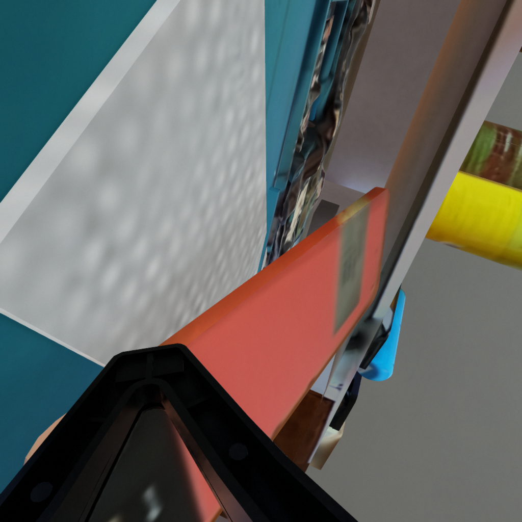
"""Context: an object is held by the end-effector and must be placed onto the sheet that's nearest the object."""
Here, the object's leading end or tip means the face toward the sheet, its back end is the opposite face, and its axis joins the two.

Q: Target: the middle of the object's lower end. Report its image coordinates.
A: [285, 330]
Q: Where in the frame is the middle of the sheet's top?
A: [216, 264]
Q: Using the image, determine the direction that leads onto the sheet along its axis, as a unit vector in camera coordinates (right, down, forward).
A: [-0.92, -0.35, 0.17]
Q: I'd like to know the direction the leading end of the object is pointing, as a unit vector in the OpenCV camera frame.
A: [-0.82, -0.28, 0.49]
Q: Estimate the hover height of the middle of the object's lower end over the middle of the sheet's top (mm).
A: 31.0 mm
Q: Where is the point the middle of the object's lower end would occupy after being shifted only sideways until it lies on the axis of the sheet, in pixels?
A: [298, 296]
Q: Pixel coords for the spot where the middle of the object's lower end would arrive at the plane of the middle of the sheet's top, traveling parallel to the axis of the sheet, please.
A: [202, 297]
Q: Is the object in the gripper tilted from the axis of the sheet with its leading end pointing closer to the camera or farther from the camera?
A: farther
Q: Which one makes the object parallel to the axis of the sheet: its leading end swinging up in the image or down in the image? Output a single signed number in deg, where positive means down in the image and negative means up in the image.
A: 0
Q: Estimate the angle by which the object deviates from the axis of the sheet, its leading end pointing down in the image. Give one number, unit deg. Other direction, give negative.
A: 0
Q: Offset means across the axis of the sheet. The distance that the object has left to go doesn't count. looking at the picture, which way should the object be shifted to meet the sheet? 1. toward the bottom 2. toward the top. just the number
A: 2
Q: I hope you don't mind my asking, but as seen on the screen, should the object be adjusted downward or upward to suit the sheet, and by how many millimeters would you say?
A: Upward, 12.4 mm
